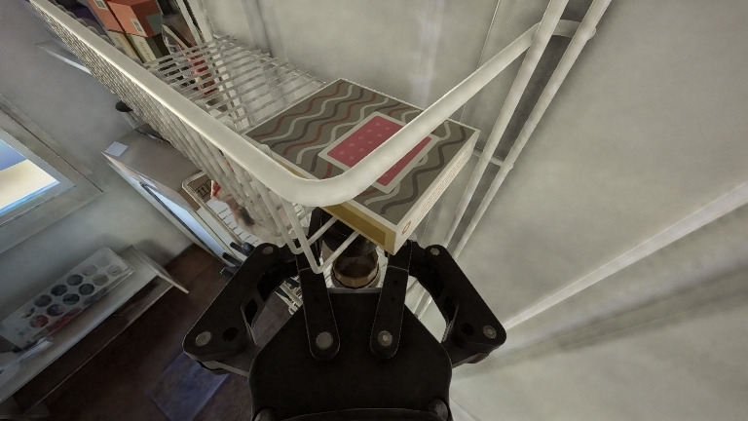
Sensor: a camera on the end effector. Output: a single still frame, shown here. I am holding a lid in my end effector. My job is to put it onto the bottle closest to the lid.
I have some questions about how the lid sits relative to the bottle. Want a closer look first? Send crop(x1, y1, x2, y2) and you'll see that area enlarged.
crop(280, 190, 390, 300)
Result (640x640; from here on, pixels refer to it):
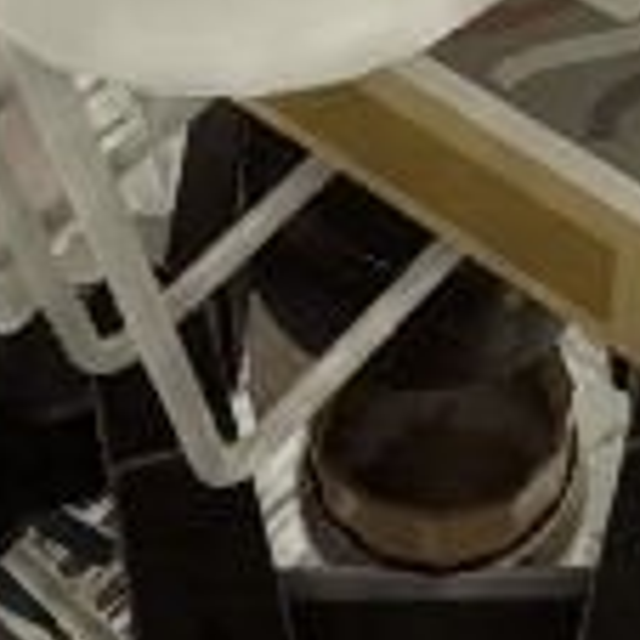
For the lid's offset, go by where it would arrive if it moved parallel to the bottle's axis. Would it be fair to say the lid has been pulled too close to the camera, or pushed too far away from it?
pushed
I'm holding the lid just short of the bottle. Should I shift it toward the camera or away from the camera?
I should shift it toward the camera.
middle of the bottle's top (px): (438, 393)
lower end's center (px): (423, 234)
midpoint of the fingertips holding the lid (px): (434, 103)
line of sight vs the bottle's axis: 28 degrees
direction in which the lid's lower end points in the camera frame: [-0.10, 0.61, 0.78]
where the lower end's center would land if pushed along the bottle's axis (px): (433, 361)
